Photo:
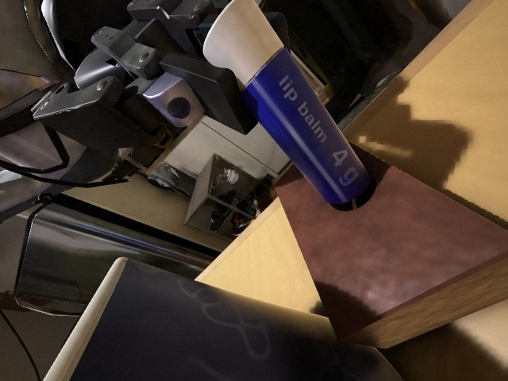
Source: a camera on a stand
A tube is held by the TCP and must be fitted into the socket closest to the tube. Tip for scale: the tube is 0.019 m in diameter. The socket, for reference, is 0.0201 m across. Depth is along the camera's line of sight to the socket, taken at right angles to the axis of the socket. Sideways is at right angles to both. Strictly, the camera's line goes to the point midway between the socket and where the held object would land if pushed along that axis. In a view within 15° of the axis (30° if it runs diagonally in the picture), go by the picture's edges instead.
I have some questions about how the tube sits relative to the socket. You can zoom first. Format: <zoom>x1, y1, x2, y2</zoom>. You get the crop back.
<zoom>120, 0, 390, 270</zoom>
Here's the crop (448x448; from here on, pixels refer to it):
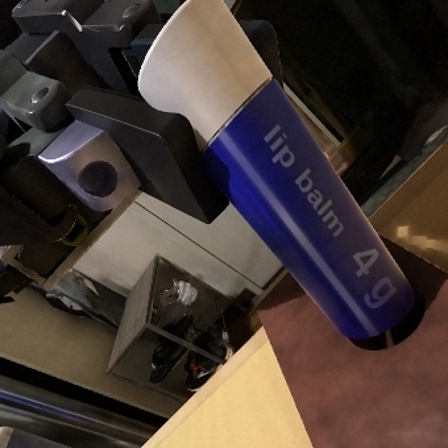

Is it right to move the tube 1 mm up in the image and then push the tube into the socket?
Not yet. Swing the tube's top 10.5° down in the image and 8.9° closer to the camera, pivoting on its leading end. Then make that move, and guide it straight in.

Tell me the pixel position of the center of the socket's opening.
[381, 313]

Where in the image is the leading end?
[373, 310]

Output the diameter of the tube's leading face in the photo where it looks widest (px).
85

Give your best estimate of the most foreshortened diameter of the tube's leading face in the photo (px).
48

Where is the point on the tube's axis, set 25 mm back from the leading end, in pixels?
[315, 233]

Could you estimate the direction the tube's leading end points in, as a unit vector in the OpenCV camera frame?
[0.67, 0.66, 0.34]

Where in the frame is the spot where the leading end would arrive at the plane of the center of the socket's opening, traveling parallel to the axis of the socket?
[379, 315]

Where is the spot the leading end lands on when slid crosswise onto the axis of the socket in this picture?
[374, 308]
